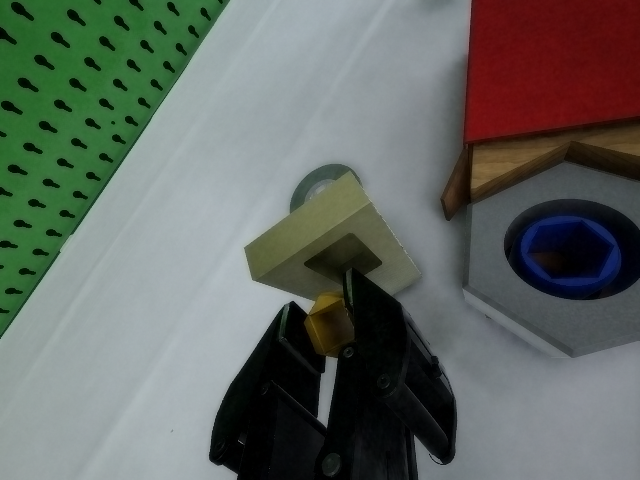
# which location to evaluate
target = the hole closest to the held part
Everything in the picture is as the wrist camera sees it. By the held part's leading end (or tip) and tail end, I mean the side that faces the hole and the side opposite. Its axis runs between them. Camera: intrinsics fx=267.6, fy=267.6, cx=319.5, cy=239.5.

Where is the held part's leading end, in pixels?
(337, 291)
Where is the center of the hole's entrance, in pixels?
(347, 263)
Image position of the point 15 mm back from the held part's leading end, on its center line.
(350, 319)
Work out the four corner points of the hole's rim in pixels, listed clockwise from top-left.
(301, 264), (351, 231), (383, 263), (344, 287)
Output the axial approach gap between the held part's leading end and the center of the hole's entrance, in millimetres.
10.0 mm
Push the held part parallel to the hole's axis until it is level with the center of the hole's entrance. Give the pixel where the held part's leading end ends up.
(330, 274)
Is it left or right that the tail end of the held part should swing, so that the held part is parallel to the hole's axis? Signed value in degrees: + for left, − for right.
0
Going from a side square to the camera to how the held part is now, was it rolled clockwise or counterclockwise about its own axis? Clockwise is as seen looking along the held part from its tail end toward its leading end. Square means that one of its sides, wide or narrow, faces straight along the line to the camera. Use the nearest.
counterclockwise
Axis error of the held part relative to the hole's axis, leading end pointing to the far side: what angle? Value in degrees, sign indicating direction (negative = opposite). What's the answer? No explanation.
-15
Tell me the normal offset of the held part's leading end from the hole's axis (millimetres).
11.2 mm
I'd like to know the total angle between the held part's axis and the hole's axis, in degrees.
15°
